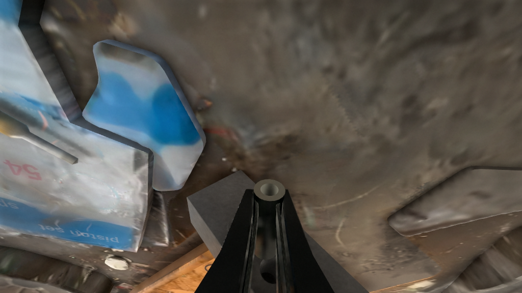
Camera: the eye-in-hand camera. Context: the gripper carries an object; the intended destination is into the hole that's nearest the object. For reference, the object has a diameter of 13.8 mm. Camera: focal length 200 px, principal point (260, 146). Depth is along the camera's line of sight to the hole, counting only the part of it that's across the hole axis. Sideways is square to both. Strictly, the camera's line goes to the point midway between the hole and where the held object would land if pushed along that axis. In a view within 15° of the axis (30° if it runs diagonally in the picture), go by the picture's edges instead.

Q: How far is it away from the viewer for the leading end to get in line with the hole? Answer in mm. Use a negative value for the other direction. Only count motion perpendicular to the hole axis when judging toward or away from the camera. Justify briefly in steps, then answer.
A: Leading end at (265, 247), hole at (272, 269)
Gap along the axis ≈ 14.4 mm
Pushed straight in, it lands at (262, 258)
Its miss has a component of 5.3 px away from the viewer
Scale that way ≈ 1.79 px/mm
Offset = 5.3 / 1.79 = 3.0 mm
Answer: -3.0
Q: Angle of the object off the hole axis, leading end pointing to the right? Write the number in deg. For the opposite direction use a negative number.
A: 7
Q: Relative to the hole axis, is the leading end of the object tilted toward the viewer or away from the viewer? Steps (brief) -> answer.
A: Leading end at (265, 247)
30 mm back along its center line: (268, 208)
If it were straight, that would be at (273, 215)
The difference has a component of 5.2 px away from the viewer
At about 1.84 px/mm, that's 5.2 / 1.84 = 2.8 mm
Its tail end leans asin(2.8 / 30) = 5° that way, so its leading end points toward the viewer
Answer: toward
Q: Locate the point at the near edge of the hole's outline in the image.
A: (268, 282)
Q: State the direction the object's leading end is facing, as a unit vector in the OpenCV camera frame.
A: [-0.03, 0.86, 0.51]
